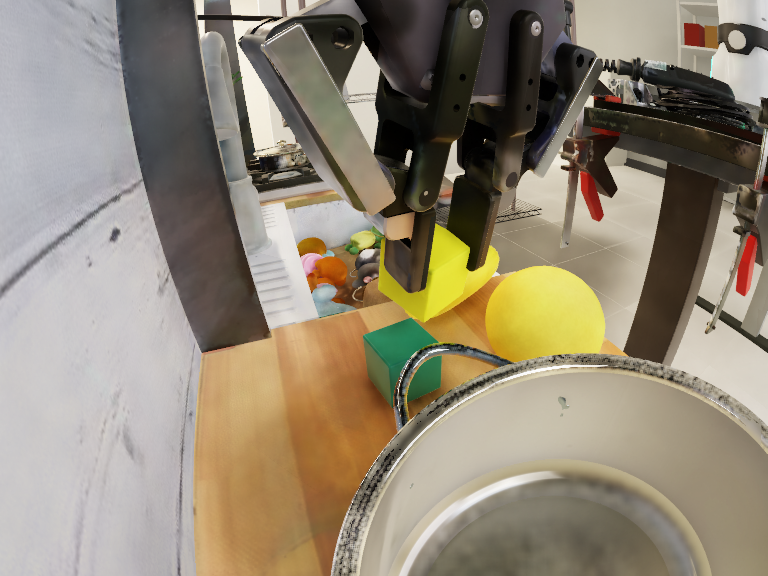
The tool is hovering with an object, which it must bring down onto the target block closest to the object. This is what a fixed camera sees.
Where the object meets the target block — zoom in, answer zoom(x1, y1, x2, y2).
zoom(320, 240, 500, 420)
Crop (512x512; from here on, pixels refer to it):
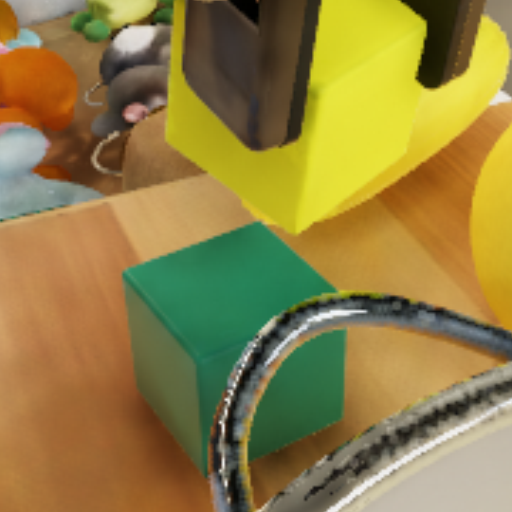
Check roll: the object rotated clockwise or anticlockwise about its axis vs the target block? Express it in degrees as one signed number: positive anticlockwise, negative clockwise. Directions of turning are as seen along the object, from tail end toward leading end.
+16
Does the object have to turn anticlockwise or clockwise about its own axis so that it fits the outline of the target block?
clockwise
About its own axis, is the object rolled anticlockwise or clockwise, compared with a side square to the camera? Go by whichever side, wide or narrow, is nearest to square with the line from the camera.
clockwise
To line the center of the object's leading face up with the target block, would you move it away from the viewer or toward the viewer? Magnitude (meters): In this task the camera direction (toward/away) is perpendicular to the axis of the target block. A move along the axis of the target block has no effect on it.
0.008 m toward
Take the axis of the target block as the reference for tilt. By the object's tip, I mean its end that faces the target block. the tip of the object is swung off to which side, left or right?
left
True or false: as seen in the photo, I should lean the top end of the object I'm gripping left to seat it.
True
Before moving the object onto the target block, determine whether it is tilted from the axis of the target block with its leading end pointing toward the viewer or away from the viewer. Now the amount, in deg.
12° away
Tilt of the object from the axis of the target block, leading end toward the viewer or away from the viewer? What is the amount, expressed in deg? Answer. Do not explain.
12° away
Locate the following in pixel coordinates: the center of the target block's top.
(231, 283)
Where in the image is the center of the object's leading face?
(286, 149)
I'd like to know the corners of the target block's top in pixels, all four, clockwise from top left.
(117, 267), (260, 216), (351, 297), (197, 362)
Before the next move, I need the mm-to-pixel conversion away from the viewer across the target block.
3.6
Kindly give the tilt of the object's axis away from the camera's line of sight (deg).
48
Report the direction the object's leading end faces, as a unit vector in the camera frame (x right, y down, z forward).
[-0.06, 0.75, 0.66]
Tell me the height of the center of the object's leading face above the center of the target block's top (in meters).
0.022
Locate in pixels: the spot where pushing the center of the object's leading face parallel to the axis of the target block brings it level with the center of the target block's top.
(288, 254)
